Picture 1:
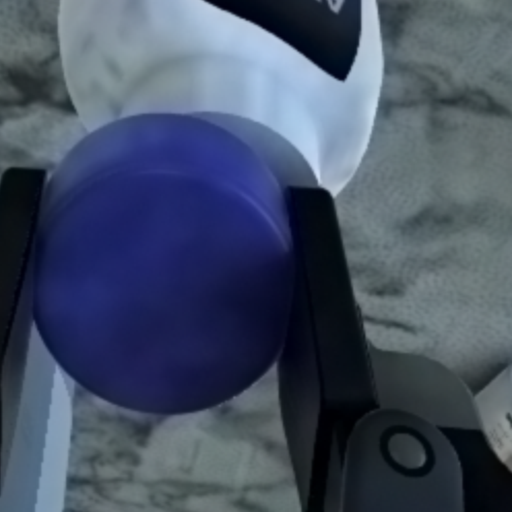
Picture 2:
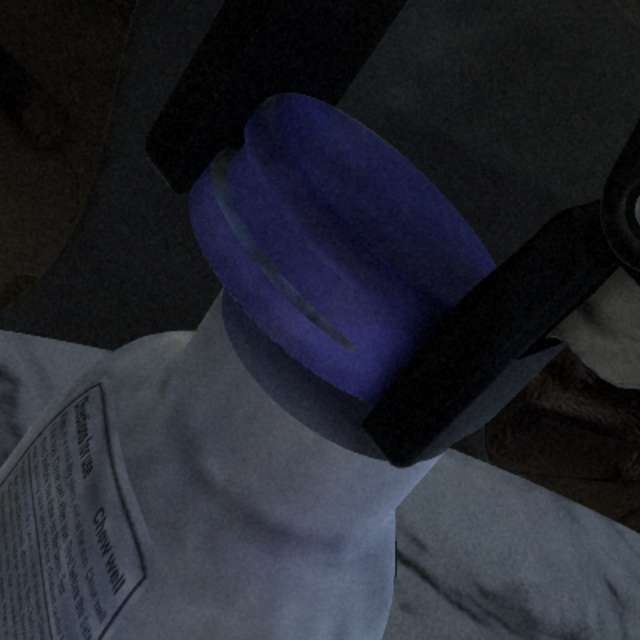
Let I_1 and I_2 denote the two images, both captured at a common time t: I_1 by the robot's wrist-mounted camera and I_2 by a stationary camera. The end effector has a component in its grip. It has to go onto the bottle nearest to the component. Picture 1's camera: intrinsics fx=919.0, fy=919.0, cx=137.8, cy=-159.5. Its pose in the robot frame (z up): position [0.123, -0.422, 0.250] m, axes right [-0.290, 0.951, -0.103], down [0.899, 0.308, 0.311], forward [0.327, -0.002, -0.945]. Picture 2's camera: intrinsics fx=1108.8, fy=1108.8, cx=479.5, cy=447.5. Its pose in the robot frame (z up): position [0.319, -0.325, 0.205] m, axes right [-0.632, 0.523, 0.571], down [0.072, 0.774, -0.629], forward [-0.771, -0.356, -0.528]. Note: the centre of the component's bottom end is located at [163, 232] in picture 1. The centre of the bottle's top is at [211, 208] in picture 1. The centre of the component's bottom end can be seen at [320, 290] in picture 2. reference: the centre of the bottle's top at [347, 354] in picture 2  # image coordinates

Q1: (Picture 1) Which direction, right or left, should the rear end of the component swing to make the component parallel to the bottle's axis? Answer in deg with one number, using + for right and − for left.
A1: -3.2

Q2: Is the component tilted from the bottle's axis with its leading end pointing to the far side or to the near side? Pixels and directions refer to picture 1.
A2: Far side

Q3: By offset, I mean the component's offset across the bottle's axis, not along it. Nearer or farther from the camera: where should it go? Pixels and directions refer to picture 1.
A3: nearer
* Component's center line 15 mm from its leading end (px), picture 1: [162, 292]
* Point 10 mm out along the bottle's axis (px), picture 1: [209, 254]
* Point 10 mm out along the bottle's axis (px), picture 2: [388, 299]
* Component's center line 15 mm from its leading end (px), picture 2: [399, 205]
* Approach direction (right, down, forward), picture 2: [-0.57, 0.63, 0.53]
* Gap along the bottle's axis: 4.5 mm
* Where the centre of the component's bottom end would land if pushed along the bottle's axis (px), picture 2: [302, 315]
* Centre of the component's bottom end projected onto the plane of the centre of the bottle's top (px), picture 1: [166, 212]
